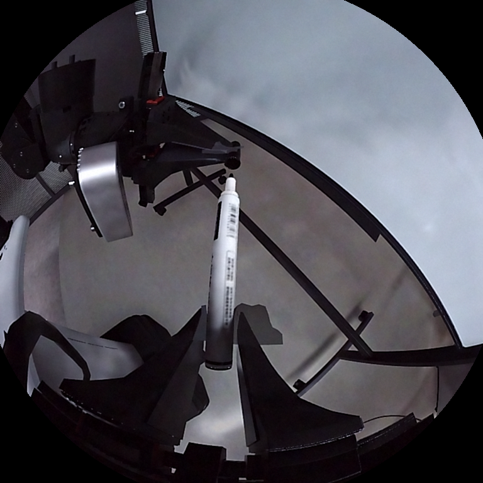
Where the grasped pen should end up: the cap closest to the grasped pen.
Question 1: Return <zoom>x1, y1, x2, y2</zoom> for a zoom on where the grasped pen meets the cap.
<zoom>170, 120, 270, 220</zoom>
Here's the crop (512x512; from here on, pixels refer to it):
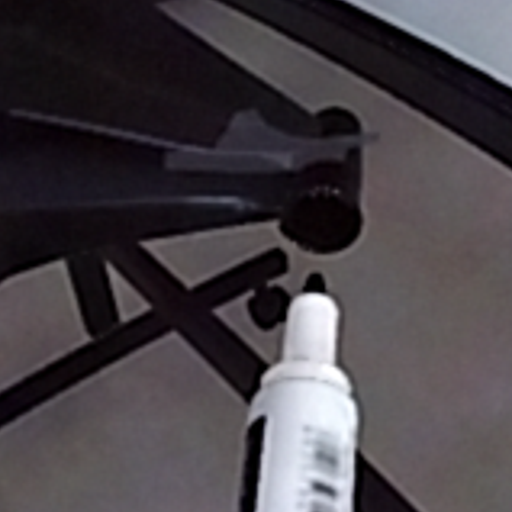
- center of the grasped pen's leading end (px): (316, 273)
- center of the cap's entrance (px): (321, 222)
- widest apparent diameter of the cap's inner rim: 67 px
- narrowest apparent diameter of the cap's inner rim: 54 px
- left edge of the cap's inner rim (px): (288, 218)
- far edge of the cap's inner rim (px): (318, 249)
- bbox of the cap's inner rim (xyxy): [288, 194, 355, 249]
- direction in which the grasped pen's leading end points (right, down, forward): [0.04, -0.92, 0.39]
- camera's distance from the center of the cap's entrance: 16.7 cm
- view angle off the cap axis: 33 degrees
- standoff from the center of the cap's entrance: 20.3 mm
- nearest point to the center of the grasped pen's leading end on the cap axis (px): (313, 289)
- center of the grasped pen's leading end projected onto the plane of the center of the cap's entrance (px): (324, 207)
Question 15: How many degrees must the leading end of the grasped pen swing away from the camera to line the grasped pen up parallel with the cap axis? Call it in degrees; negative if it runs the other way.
10
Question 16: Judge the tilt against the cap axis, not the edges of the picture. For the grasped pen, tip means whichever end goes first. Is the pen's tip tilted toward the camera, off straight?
Yes.
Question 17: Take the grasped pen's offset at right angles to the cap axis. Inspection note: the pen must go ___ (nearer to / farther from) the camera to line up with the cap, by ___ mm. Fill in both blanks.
Farther from, 3.2 mm
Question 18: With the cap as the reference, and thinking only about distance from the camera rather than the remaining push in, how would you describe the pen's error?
Closer to the camera than the target
